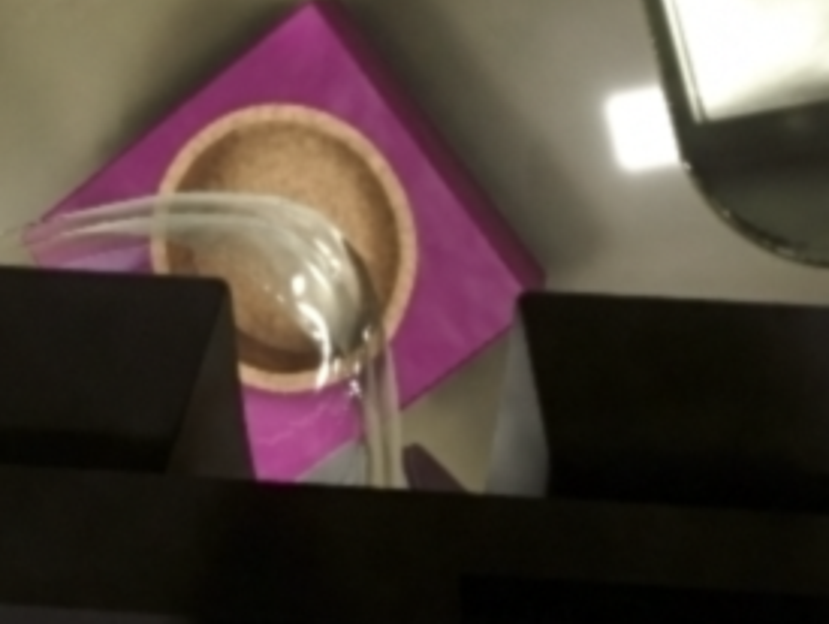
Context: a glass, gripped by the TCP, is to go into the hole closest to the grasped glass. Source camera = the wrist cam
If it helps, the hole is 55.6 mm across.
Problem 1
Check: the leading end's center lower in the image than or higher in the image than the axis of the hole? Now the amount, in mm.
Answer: 4.4 mm lower

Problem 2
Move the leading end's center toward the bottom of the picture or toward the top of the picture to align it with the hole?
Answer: up

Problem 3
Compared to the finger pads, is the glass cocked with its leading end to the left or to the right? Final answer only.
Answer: right
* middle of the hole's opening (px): (279, 245)
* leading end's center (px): (263, 309)
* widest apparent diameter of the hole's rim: 255 px
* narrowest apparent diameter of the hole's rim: 231 px
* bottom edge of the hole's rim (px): (278, 374)
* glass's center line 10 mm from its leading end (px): (249, 328)
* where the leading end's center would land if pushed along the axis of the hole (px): (307, 267)
